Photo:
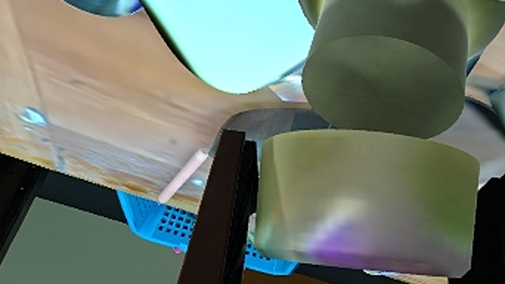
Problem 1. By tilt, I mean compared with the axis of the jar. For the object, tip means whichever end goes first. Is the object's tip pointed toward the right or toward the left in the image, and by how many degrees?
Toward the left, 4.7°
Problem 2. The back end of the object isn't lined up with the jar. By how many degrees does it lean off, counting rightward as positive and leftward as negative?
+4.7°
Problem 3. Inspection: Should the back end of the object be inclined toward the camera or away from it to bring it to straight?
The back end should be inclined 18.5° toward the camera.
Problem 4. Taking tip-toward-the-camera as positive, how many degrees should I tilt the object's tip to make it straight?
-18.5 degrees
